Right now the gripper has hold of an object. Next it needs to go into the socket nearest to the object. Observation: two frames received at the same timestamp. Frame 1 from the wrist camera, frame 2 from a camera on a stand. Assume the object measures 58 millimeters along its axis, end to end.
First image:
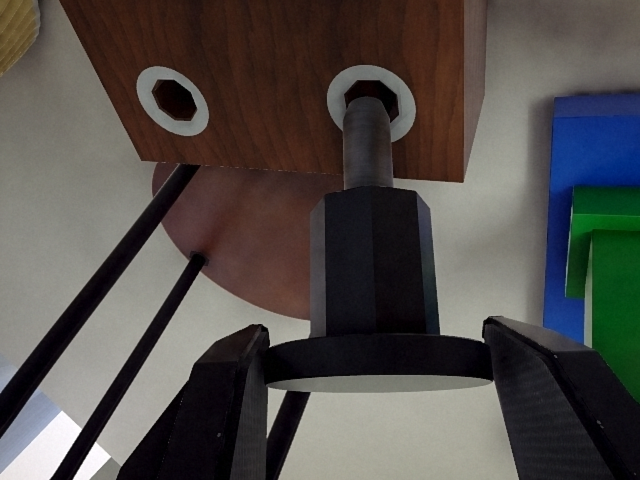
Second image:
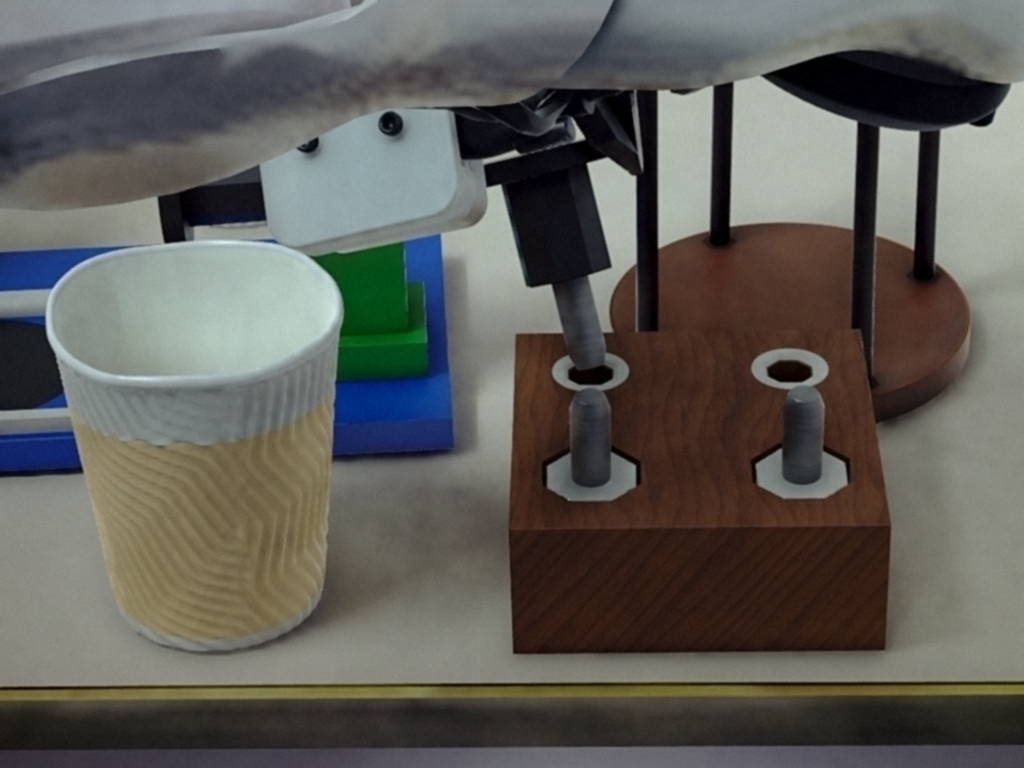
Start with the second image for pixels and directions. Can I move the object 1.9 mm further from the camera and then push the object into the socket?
Not yet. Tilt the object's back end 13° to the right and 26° nearer to the camera, pivoting on its leading end. Then make that move, and slide it straight in.
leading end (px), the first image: (365, 105)
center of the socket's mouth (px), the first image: (370, 106)
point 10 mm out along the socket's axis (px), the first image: (357, 133)
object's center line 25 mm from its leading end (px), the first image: (369, 213)
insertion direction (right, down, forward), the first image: [0.32, -0.71, 0.63]
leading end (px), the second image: (591, 367)
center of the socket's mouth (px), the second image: (590, 371)
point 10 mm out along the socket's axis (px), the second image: (590, 338)
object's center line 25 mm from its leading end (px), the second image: (568, 273)
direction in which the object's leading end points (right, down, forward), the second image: [0.24, 0.97, 0.09]
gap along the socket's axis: 2.4 mm
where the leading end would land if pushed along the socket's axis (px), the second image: (591, 374)
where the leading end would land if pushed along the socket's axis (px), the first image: (368, 99)
